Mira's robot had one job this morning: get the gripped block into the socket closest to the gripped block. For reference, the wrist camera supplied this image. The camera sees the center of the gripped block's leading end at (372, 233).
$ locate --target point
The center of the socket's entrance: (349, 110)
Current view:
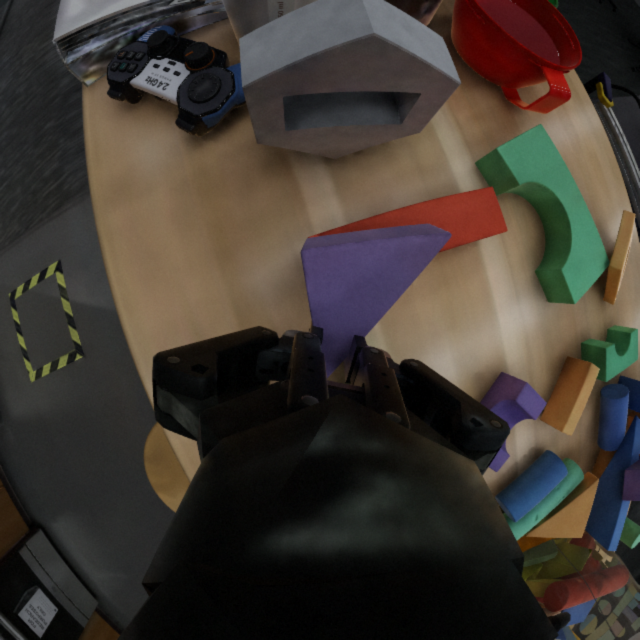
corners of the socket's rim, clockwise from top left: (282, 96), (422, 93), (401, 124), (285, 131)
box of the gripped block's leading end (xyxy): [299, 222, 452, 250]
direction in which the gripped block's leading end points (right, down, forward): [-0.15, -0.91, -0.39]
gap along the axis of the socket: 76.1 mm
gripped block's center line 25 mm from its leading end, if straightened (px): (379, 280)
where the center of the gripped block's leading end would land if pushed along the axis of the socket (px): (349, 110)
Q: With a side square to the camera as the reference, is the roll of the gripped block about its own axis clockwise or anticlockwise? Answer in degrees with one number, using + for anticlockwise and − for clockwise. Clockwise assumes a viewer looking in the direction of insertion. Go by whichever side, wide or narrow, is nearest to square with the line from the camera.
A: -6
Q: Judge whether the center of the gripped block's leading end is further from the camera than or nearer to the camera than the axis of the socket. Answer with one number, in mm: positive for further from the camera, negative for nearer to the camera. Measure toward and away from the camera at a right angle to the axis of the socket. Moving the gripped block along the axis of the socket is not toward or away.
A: -0.1
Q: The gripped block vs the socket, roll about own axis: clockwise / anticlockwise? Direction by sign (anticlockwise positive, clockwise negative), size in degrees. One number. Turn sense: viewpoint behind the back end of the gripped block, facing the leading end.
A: +9
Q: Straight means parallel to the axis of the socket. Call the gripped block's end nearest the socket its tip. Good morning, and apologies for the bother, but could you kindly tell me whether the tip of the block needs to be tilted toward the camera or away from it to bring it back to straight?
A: Away
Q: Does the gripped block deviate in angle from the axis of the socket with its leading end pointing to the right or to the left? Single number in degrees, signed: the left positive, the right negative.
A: -2
